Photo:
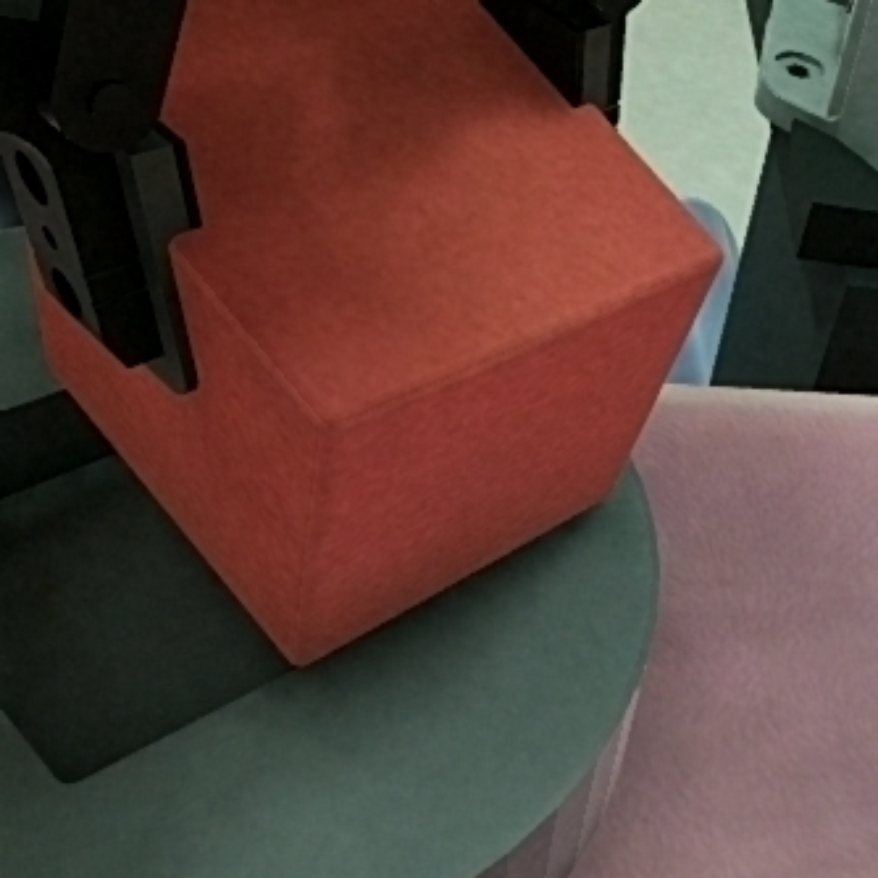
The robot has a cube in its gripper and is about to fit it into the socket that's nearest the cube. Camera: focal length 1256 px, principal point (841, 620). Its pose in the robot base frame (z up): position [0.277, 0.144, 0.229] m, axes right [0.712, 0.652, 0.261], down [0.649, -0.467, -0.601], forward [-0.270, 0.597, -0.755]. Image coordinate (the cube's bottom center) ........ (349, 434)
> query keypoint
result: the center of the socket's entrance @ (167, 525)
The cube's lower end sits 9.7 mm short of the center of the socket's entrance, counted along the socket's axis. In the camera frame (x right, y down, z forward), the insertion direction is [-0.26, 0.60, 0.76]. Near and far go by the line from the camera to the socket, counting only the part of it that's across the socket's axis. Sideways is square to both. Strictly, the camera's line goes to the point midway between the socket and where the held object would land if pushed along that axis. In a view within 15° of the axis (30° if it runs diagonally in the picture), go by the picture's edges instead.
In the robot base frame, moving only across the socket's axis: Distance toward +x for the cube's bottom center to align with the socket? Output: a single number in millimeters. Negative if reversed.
-5.6

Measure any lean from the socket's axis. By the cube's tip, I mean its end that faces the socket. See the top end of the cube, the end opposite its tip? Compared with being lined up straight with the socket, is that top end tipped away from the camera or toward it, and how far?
Toward the camera, 11 degrees.

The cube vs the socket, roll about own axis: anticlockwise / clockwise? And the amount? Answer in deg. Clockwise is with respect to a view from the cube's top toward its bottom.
1° anticlockwise

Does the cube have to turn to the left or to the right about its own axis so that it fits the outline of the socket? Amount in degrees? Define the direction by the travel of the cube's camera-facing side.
1° left

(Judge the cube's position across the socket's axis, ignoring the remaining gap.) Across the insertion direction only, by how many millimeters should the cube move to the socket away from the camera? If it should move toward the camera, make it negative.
-9.9 mm

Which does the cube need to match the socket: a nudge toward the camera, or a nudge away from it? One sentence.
It needs a nudge toward the camera.

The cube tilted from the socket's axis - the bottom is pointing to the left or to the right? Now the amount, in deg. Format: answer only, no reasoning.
5° left

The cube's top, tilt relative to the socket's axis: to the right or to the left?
Right

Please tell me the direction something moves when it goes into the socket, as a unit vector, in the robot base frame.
[0.00, 0.00, -1.00]

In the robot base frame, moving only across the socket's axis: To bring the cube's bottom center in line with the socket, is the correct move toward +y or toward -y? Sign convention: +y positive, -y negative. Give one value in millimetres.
-32.3

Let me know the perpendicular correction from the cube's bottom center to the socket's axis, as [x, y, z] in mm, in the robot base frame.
[-5.6, -32.3, 0.0]

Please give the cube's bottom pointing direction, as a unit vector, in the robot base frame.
[-0.21, 0.00, -0.98]
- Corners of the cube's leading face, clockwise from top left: (41, 363), (389, 237), (613, 495), (299, 677)
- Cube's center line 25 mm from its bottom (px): (362, 349)
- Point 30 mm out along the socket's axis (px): (140, 399)
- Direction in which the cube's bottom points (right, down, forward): [-0.40, 0.45, 0.80]
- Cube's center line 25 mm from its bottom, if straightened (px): (343, 328)
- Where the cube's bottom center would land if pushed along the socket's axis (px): (350, 471)
